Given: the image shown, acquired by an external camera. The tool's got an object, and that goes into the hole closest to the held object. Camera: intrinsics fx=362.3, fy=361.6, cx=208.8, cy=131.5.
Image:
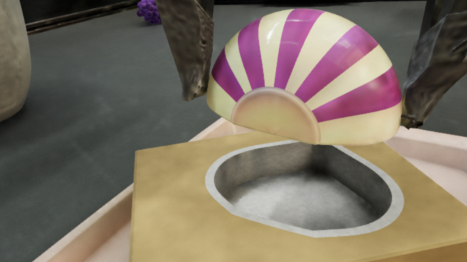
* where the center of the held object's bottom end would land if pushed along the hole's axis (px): [296, 180]
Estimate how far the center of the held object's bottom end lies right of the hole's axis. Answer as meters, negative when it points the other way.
-0.0004
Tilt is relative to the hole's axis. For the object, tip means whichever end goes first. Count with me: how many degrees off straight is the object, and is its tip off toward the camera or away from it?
2.0 degrees, toward the camera.
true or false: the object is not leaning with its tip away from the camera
true
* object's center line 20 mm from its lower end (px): [305, 46]
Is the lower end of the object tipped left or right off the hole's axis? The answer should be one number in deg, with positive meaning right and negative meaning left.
-6.8
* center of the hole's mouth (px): [297, 179]
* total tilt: 7.0°
